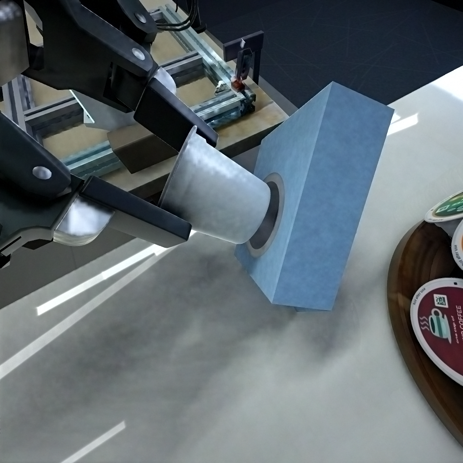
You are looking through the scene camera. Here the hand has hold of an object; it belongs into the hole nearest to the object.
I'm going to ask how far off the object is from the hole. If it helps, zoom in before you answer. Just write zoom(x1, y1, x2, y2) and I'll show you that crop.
zoom(140, 130, 330, 320)
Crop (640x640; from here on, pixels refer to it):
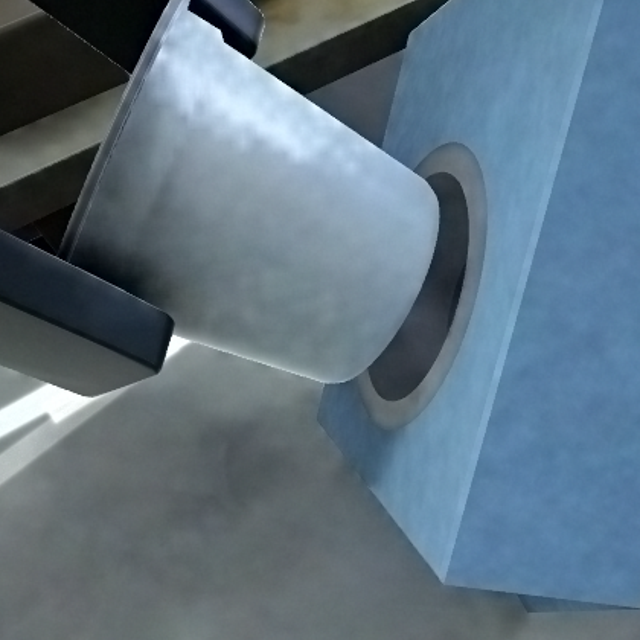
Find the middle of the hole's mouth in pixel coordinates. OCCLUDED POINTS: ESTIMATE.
(409, 287)
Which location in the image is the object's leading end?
(375, 284)
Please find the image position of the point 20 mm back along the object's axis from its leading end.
(265, 231)
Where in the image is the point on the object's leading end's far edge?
(341, 275)
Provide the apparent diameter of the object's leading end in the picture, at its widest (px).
223
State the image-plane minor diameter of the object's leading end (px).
81
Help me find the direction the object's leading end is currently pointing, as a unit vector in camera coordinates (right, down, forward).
[0.87, 0.38, 0.30]
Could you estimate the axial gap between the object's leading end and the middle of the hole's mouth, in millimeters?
7
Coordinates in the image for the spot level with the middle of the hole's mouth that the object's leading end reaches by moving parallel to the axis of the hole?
(414, 293)
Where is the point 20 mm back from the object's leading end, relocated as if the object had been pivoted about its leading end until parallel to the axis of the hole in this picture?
(256, 256)
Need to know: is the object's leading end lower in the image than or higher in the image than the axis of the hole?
lower
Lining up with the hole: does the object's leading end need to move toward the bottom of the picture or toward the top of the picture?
up
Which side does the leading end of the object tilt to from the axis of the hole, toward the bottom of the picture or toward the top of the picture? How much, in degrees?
11.9 deg down
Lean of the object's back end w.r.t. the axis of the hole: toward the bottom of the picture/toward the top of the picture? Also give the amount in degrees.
11.9 deg up
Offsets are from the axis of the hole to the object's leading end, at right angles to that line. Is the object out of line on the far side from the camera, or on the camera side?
On the camera side, 3 mm.
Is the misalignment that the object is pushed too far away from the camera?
No
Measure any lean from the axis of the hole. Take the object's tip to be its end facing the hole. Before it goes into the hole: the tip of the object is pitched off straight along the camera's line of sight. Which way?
Away from the lens
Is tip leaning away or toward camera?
away
